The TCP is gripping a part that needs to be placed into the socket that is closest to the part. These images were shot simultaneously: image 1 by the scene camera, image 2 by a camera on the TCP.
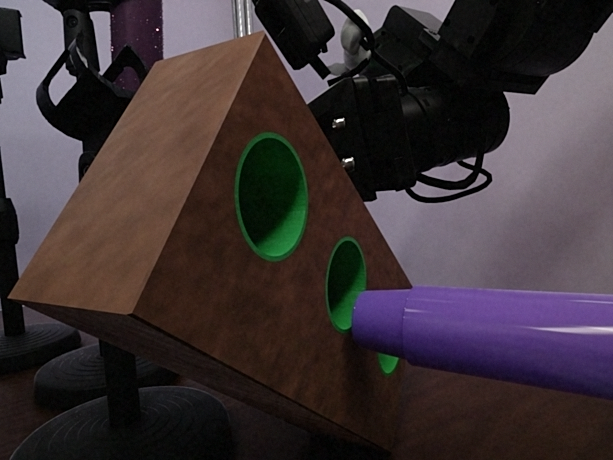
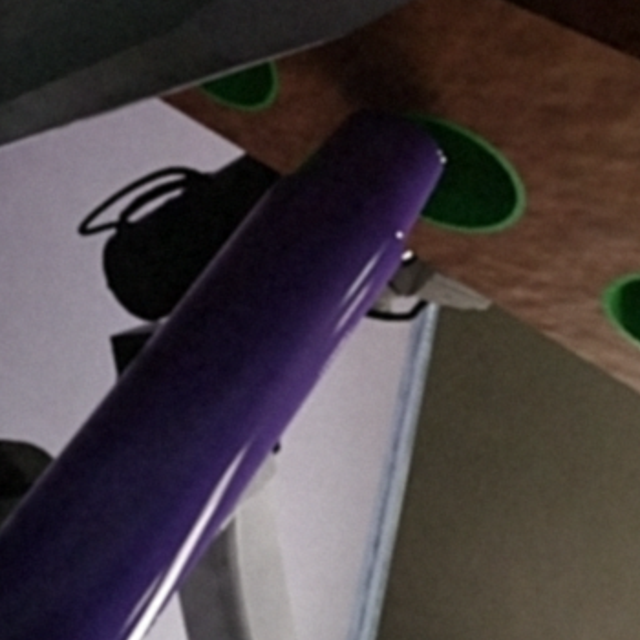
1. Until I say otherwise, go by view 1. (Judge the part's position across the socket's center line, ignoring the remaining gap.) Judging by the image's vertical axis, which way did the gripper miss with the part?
Down
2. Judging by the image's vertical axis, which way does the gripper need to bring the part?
Up
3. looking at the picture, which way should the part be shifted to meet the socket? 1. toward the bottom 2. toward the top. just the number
2
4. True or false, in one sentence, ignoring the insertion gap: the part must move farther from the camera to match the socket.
False, it must not move farther from the camera.
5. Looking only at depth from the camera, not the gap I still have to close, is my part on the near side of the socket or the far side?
It's on the far side.
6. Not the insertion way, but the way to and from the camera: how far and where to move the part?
6 mm closer to the camera
